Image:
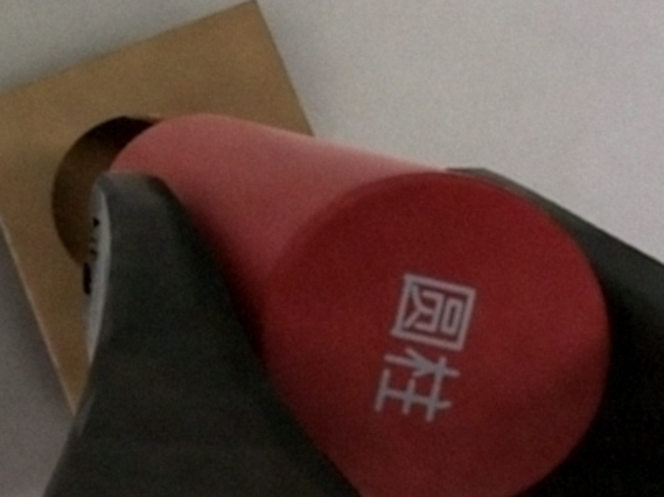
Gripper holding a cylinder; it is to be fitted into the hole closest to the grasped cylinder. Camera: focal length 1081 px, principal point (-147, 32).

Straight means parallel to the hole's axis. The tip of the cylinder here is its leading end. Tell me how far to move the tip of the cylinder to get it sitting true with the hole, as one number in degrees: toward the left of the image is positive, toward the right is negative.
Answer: -4°

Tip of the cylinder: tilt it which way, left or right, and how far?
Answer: 4° to the right

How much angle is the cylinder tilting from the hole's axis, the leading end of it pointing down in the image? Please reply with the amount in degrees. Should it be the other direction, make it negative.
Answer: -7

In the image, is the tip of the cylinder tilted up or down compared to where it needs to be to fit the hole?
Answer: up

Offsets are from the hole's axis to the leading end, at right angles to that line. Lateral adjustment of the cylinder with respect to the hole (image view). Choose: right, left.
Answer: Left

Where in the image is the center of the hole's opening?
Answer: (145, 203)

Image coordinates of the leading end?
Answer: (202, 216)

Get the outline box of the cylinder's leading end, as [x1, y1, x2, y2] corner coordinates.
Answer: [97, 113, 308, 318]

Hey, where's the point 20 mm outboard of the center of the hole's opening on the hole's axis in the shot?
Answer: (169, 211)

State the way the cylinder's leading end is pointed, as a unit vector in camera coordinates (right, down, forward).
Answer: [0.03, -0.02, 1.00]

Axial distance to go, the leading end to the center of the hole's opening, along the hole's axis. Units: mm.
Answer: Hard to tell when looking along the axis: roughly 16 to 35 mm. A side view would settle it.

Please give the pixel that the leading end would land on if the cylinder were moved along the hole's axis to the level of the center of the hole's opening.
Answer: (163, 204)

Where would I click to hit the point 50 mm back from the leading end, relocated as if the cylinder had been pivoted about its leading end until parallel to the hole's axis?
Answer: (326, 253)
